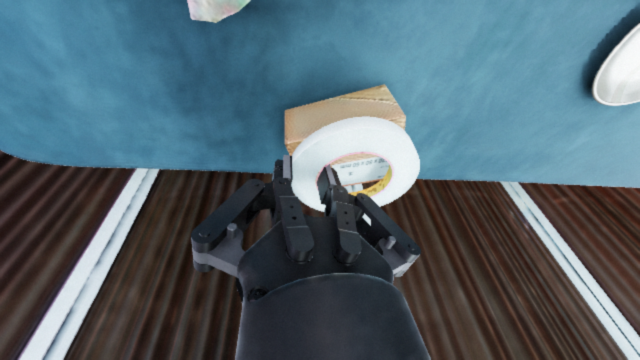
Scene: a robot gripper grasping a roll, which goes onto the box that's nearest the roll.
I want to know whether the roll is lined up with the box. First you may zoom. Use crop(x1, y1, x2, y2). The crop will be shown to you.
crop(180, 0, 440, 260)
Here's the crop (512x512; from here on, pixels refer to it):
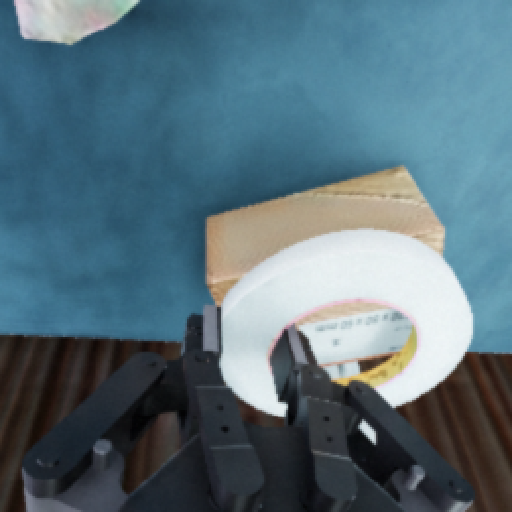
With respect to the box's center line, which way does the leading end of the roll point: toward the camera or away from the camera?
Toward
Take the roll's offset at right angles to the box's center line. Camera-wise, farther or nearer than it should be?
Nearer
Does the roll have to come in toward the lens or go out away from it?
out
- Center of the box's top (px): (332, 319)
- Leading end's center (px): (338, 336)
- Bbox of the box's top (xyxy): [203, 228, 447, 383]
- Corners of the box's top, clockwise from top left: (203, 281), (447, 228), (435, 349), (250, 383)
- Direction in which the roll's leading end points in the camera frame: [-0.04, -0.79, 0.61]
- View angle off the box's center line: 47.4°
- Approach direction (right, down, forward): [-0.06, -0.77, 0.63]
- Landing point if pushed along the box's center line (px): (333, 311)
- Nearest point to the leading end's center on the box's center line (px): (337, 344)
